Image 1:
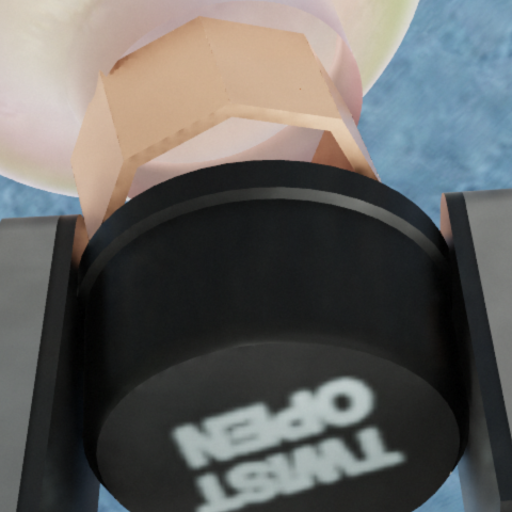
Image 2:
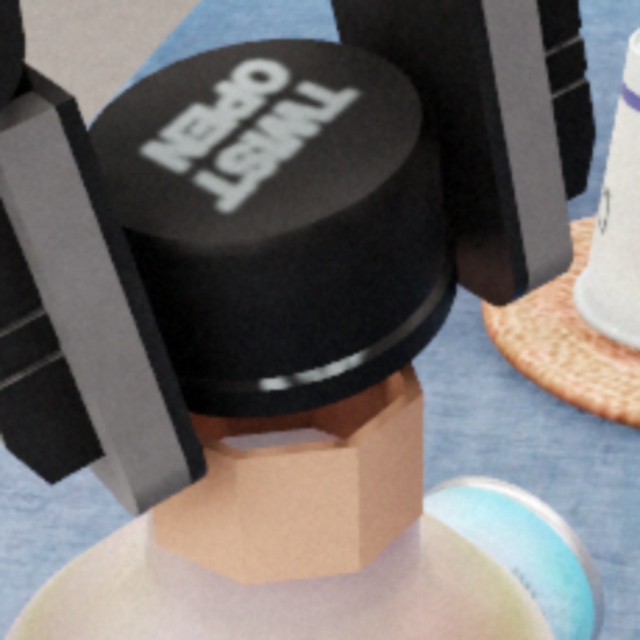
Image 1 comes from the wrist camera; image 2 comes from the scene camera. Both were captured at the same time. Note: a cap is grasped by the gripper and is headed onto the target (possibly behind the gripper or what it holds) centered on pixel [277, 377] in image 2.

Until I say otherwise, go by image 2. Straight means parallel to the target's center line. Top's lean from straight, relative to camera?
11° toward the camera.
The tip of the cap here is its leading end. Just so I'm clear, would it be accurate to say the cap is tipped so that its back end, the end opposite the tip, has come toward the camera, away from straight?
Yes
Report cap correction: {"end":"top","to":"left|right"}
{"end":"top","to":"right"}
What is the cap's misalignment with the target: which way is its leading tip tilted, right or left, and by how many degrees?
Right, 7 degrees
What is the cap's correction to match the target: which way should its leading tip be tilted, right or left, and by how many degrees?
Left, 7 degrees
